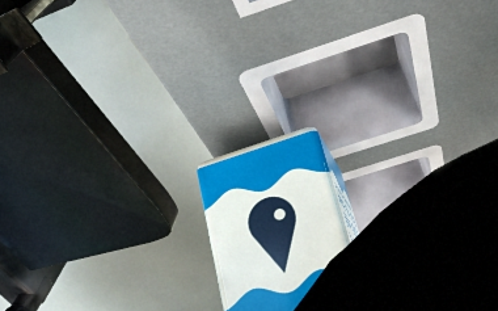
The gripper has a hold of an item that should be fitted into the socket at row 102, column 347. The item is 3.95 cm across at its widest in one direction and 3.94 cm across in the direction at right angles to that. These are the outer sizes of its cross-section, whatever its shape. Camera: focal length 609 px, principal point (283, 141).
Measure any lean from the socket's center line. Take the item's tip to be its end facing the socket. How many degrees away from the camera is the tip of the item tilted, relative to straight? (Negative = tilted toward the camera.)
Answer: -11°

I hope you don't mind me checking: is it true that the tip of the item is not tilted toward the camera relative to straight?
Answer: No

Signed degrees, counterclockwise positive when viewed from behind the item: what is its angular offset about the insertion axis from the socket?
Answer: +2

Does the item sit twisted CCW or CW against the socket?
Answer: It sits twisted 2° CCW.

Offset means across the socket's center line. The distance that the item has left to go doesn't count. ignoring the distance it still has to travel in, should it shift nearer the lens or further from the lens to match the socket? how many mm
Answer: nearer the lens, 13 mm

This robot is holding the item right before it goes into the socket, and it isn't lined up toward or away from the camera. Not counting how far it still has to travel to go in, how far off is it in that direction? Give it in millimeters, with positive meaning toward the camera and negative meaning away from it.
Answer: -13 mm

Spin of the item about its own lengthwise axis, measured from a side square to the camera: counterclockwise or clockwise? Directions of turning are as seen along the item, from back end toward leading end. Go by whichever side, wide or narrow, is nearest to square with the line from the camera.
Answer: counterclockwise
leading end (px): (271, 164)
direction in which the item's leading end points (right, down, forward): [-0.23, -0.87, 0.44]
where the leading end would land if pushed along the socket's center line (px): (268, 149)
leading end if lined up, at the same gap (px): (352, 117)
